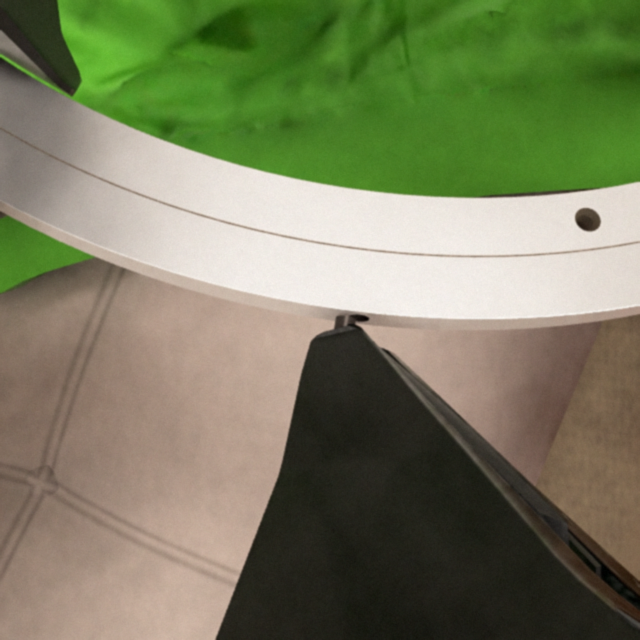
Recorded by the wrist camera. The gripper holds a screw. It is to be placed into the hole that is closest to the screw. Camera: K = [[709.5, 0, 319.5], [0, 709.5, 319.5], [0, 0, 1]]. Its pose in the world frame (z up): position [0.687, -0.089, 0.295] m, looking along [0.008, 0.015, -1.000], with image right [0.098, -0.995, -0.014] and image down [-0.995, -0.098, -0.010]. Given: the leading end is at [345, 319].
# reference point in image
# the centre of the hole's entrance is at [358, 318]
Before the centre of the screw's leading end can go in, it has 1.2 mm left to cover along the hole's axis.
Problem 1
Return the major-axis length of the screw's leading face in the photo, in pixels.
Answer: 21
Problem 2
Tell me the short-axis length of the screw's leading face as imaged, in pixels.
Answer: 7
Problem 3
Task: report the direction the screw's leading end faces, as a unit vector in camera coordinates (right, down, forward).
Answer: [0.13, -0.94, 0.32]
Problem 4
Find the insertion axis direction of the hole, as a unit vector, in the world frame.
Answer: [0.95, 0.00, -0.32]
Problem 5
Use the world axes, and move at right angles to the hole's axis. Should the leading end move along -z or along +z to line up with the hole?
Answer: -z
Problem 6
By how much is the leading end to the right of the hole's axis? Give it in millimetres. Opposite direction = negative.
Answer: -2.7
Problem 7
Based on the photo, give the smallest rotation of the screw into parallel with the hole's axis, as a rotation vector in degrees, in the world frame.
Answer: [1, 0, 2]
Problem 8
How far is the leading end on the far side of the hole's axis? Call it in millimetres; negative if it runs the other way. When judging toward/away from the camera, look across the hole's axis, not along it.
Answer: -2.2
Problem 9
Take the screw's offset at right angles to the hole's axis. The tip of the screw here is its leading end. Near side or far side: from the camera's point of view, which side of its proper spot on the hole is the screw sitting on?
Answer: Near side
